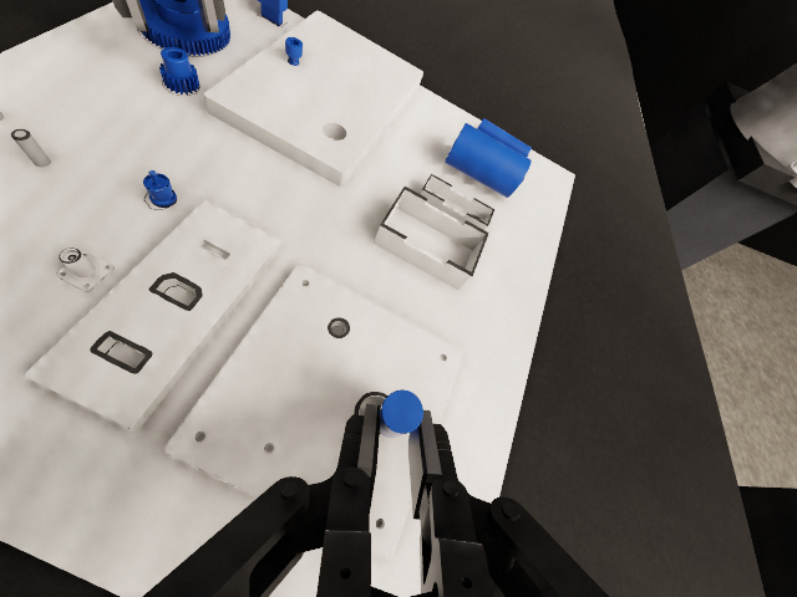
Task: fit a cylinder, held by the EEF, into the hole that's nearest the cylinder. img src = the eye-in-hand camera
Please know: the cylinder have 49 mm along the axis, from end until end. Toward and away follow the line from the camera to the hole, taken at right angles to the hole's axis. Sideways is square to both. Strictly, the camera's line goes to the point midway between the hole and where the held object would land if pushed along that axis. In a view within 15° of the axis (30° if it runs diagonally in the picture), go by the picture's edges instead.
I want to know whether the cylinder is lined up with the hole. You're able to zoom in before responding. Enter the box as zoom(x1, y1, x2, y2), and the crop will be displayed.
zoom(320, 340, 450, 470)
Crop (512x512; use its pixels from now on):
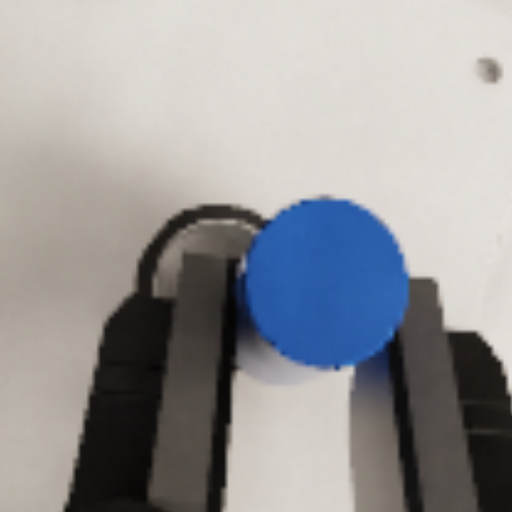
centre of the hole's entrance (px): [221, 286]
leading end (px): [283, 320]
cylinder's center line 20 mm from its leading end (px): [298, 306]
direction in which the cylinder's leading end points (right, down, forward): [-0.10, 0.40, 0.91]
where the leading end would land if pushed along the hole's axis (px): [276, 323]
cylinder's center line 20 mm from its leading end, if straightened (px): [328, 300]
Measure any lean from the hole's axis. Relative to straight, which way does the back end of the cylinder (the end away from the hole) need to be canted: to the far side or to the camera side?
Far side
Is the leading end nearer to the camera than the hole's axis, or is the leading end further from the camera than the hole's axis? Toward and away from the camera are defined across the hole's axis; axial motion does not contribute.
further
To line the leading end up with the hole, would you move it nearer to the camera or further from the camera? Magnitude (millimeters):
4.6 mm nearer
